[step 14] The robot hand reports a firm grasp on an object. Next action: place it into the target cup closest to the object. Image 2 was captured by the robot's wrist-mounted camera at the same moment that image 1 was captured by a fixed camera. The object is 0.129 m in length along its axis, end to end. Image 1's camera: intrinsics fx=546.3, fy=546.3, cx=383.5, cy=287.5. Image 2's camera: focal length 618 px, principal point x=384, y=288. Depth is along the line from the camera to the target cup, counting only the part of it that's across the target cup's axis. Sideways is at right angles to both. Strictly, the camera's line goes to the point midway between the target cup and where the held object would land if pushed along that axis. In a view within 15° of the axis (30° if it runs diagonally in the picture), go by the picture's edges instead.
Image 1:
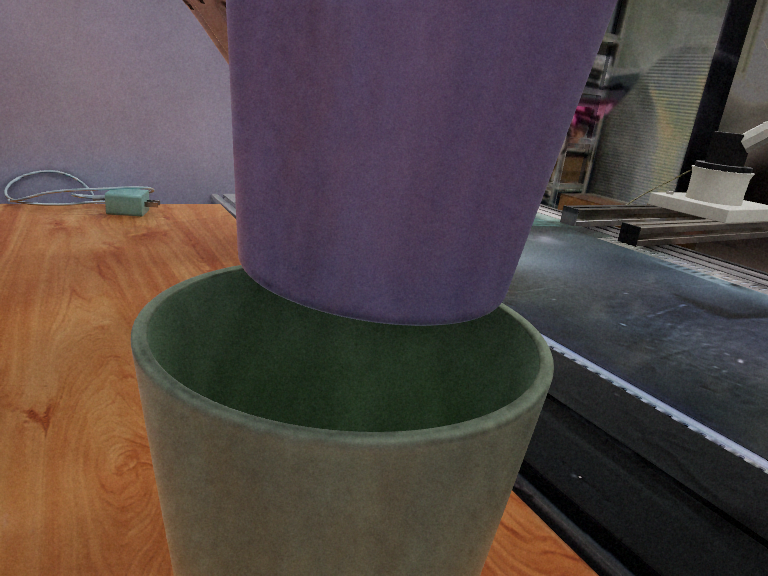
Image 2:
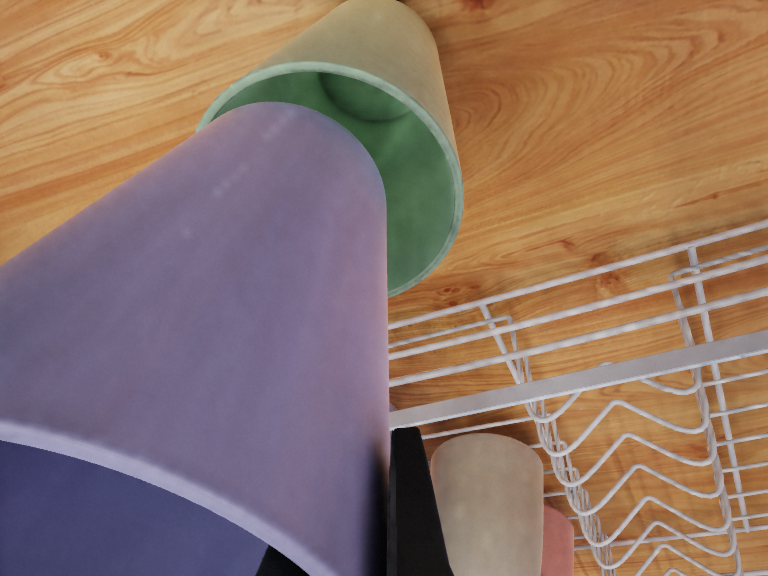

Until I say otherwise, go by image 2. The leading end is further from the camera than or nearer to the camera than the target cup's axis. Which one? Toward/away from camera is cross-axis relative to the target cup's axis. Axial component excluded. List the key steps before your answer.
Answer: Image 2: leading end at x=287, y=198, target cup at x=324, y=200
Image 1: leading end at x=372, y=273, target cup at x=349, y=320
Let g be the gap along the axis, d the offset away from image 2's camera, and s the offset to the right in image 2
s ≈ -10.8 mm
In image 2 it looks 3.3 mm out along the axis: 0.54 g + 0.84 d + 0.04 s = 3.3
In image 1 it looks 11.3 mm out along the axis: 0.92 g + 0.13 d - 0.37 s = 11.3
Solving: g = 8.0 mm, d = -0.7 mm
Answer: Nearer

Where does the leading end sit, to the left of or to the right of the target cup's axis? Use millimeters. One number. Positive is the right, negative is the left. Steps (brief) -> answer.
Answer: Leading end at x=287, y=198, target cup at x=324, y=200
Gap along the axis ≈ 8.0 mm
Pushed straight in, it lands at x=293, y=185
Its miss has a component of 34.6 px to the left
Scale that way ≈ 3.21 px/mm
Offset = 34.6 / 3.21 = 10.8 mm
Answer: -10.8

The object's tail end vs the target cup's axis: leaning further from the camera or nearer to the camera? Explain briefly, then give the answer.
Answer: If it were straight, the object would be seen about 34° from end-on
It's seen about 31° from end-on
Its tail end leans 34 - 31 = 3° nearer to the camera, so its leading end points further from the camera
Answer: Nearer
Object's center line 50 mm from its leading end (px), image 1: x=410, y=40
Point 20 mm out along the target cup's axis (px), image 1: x=357, y=231
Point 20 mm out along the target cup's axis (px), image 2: x=311, y=235
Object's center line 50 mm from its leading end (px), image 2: x=239, y=295
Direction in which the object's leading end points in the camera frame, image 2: [0.10, -0.58, 0.81]
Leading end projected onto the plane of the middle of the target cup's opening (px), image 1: x=369, y=305

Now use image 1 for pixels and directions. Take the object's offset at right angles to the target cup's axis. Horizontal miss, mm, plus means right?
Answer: 4.2 mm
